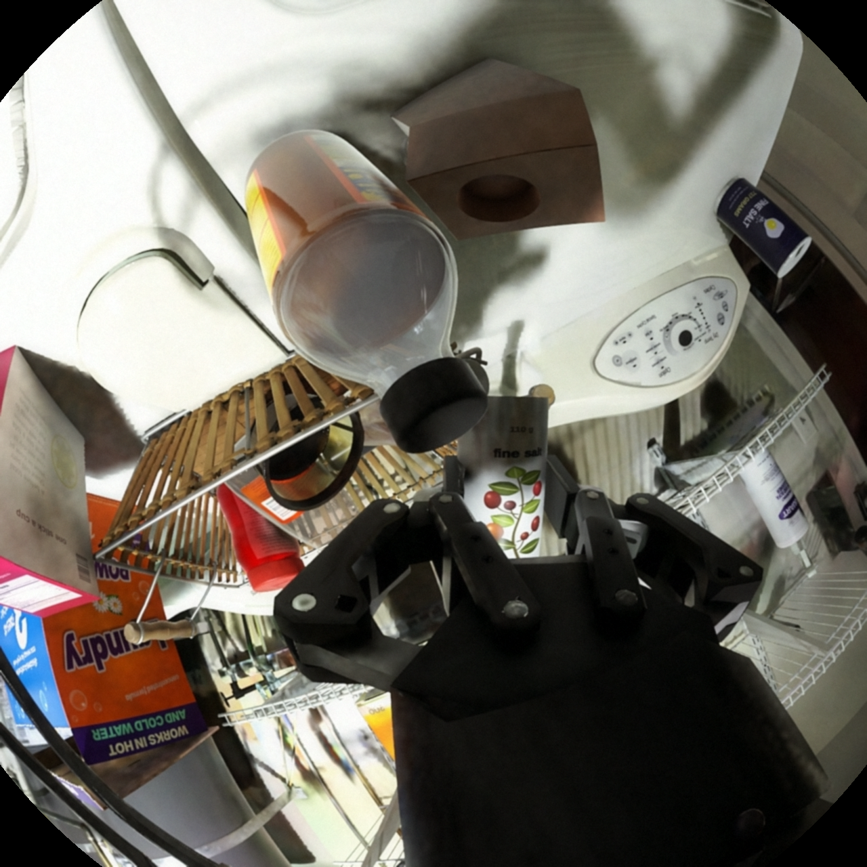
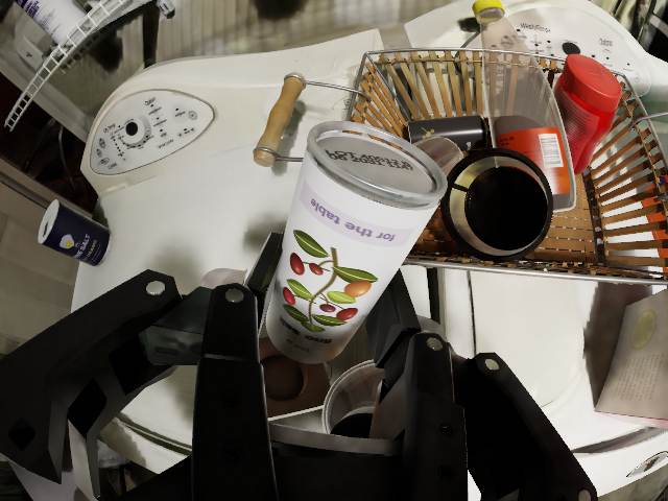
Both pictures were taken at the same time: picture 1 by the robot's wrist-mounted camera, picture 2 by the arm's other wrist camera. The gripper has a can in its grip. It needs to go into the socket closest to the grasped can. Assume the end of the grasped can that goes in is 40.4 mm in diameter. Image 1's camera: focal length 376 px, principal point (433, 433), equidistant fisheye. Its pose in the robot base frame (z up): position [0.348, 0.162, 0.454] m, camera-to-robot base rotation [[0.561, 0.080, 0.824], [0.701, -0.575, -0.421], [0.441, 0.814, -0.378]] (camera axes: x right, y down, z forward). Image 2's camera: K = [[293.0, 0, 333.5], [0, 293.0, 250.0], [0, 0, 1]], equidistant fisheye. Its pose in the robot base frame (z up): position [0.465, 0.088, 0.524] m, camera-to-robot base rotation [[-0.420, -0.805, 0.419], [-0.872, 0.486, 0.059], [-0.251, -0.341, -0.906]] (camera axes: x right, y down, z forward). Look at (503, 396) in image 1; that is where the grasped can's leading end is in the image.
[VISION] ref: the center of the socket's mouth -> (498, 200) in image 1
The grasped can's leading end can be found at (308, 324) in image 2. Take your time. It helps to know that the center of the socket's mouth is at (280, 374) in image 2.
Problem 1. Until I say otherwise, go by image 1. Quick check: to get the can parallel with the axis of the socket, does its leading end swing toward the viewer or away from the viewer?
Away

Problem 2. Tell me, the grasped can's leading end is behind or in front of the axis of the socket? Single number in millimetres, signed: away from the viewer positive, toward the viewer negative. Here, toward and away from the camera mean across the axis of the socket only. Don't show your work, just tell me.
0.3

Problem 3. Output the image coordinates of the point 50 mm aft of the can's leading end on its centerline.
(499, 505)

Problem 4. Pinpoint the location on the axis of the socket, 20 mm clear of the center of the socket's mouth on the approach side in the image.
(500, 231)

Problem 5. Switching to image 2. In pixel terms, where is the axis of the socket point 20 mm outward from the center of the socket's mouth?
(284, 368)

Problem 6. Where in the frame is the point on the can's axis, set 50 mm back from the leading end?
(339, 252)

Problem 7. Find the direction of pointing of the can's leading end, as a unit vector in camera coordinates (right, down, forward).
[-0.28, 0.69, 0.66]

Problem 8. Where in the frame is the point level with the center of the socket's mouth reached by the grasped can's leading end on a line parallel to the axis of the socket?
(281, 374)

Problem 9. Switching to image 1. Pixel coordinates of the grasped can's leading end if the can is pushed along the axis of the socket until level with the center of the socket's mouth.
(497, 200)
